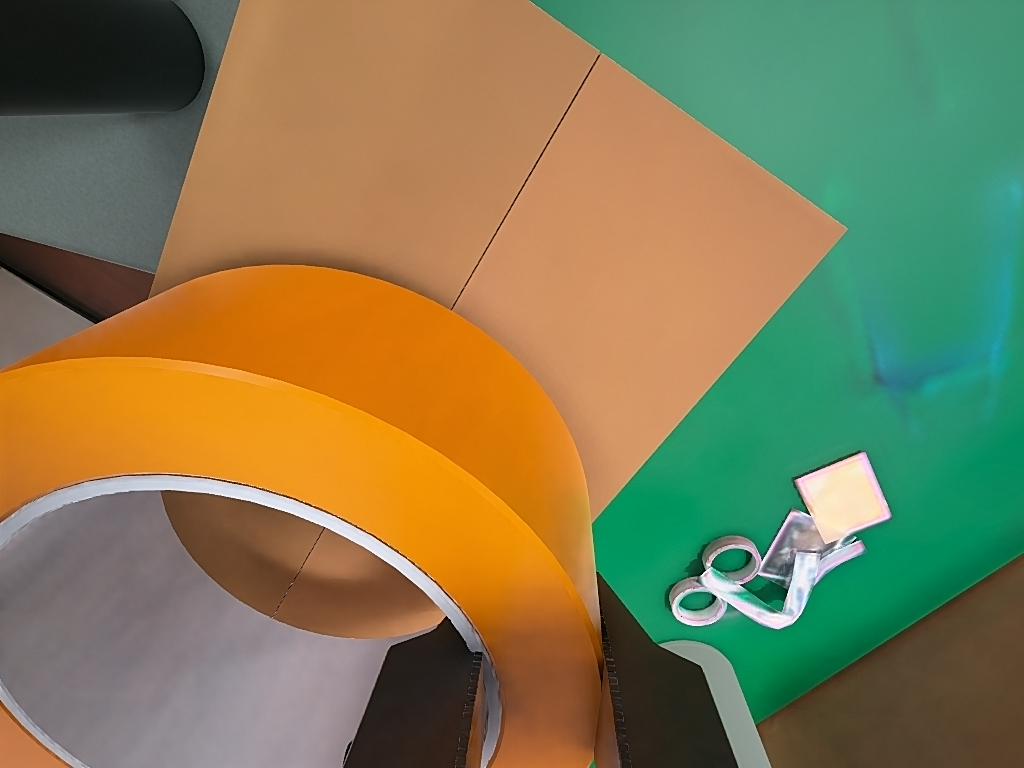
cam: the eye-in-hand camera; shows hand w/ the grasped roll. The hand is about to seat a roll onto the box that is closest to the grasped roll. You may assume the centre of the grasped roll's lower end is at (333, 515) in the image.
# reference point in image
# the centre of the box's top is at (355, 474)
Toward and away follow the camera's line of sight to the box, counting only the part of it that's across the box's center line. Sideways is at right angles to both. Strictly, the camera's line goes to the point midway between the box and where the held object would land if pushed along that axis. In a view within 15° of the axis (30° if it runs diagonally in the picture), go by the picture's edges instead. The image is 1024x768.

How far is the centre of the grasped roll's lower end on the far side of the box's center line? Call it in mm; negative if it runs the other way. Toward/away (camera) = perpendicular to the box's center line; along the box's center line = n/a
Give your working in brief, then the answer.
Leading end at (333, 515), box at (355, 474)
Gap along the axis ≈ 24.4 mm
Pushed straight on, it lands at (365, 453)
Its miss has a component of 22.6 px to the near side
Scale that way ≈ 3.1 px/mm
Offset = 22.6 / 3.1 = 7.3 mm
=> -7.3
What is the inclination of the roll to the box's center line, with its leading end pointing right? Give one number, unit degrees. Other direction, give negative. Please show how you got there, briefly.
Leading end at (333, 515)
30 mm back along its center line: (272, 629)
If it were straight, that would be at (274, 629)
The difference has a component of 2.0 px left
At about 5.96 px/mm, that's 2.0 / 5.96 = 0.3 mm
Its back end leans asin(0.3 / 30) = 1° that way, so its leading end points right
=> +1
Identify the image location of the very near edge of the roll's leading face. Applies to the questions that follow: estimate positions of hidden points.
(442, 303)
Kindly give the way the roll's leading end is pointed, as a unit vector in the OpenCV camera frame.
[0.06, -0.44, 0.90]
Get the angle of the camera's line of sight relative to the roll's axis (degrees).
44 deg
